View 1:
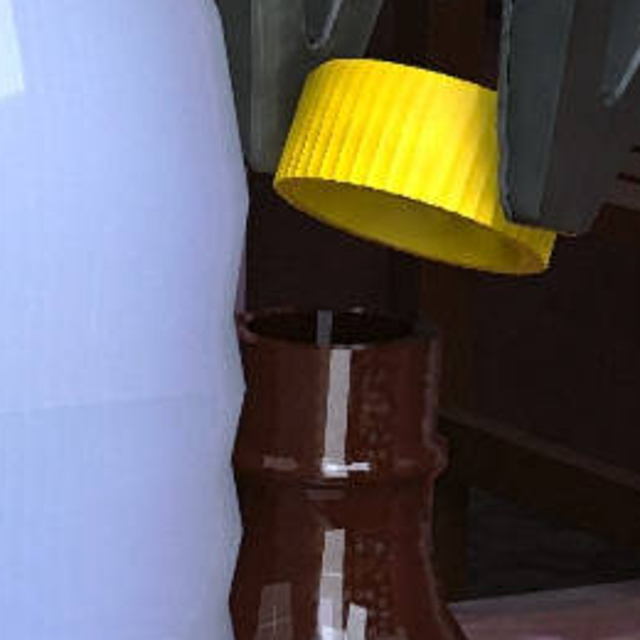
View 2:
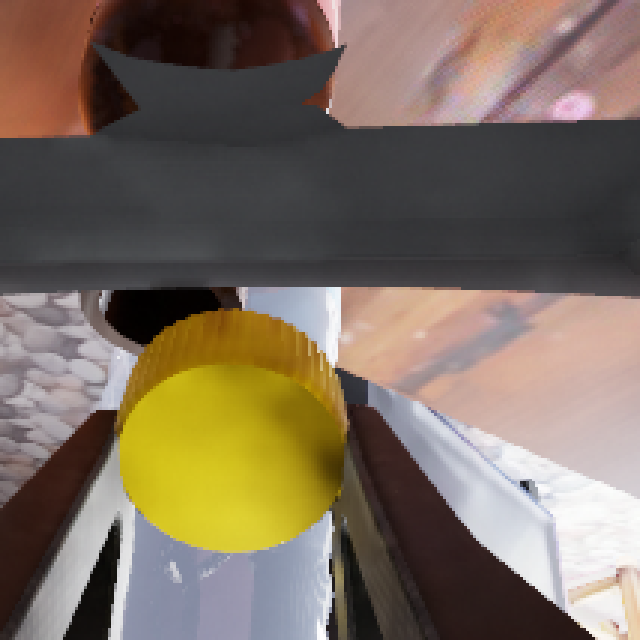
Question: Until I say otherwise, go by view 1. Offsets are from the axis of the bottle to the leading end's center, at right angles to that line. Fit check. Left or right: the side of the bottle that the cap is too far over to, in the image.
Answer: Right

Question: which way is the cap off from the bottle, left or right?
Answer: right

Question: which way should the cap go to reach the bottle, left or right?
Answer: left

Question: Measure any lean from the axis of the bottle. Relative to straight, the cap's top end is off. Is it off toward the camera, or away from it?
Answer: away

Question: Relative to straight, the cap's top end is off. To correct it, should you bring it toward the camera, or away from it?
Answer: toward

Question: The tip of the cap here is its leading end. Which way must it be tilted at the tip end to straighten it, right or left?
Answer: right

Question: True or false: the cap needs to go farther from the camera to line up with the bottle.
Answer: True

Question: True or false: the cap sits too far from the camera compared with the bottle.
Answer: False

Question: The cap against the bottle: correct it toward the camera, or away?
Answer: away
